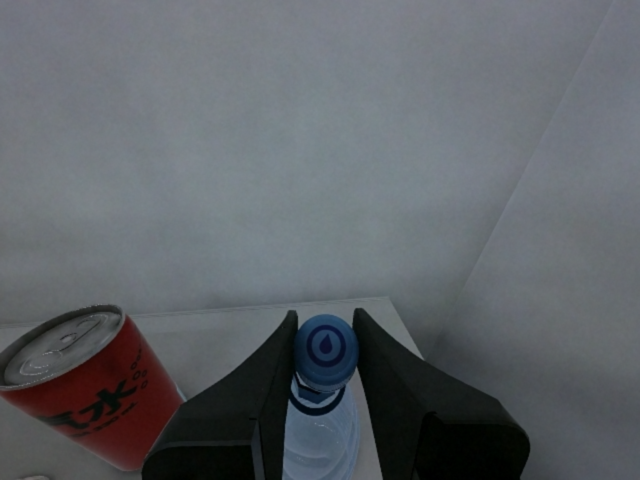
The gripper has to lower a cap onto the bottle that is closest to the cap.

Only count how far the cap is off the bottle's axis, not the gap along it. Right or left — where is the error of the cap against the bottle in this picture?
Right
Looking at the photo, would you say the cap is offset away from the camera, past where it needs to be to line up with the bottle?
Yes
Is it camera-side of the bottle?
No.
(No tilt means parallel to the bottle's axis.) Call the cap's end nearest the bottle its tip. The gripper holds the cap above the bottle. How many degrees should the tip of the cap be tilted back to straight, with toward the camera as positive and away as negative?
+13°
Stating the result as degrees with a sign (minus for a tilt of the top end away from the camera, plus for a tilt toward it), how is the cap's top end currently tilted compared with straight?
+13°
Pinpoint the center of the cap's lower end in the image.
(325, 354)
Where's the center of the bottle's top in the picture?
(316, 365)
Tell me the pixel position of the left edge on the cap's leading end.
(294, 352)
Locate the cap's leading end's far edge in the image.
(326, 323)
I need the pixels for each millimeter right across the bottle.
1.9
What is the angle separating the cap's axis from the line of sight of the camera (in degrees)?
17°
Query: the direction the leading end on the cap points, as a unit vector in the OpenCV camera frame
[-0.01, 0.73, 0.68]
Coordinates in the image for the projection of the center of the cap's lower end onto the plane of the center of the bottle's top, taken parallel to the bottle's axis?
(324, 361)
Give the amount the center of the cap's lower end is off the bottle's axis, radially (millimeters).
5.0 mm
